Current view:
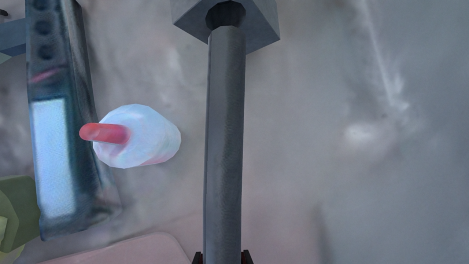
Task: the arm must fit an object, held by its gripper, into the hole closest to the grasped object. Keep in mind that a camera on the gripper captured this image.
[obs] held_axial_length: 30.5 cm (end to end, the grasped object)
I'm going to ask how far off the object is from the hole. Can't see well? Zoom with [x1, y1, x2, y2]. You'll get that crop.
[120, 0, 340, 220]
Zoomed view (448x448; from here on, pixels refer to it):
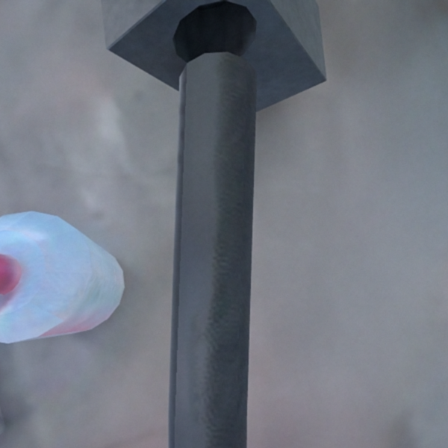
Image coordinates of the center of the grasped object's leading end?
[218, 81]
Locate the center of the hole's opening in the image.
[214, 38]
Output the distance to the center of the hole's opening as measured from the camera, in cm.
17.6 cm
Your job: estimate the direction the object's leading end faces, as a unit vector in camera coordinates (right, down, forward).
[0.02, -1.00, 0.07]
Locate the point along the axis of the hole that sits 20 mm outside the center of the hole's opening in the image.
[219, 82]
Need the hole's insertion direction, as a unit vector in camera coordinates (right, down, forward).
[-0.11, -0.99, 0.01]
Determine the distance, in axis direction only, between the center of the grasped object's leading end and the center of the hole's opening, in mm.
17 mm
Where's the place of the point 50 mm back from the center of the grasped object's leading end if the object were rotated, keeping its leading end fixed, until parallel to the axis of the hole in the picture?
[229, 187]
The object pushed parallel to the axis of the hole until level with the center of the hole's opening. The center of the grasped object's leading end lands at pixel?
[214, 45]
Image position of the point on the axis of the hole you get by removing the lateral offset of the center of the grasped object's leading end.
[218, 75]
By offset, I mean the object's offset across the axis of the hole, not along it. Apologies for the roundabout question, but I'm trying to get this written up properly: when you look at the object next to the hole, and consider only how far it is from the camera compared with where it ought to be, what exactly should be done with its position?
Move it closer to the camera
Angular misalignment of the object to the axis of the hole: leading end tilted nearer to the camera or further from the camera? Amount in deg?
further, 4°
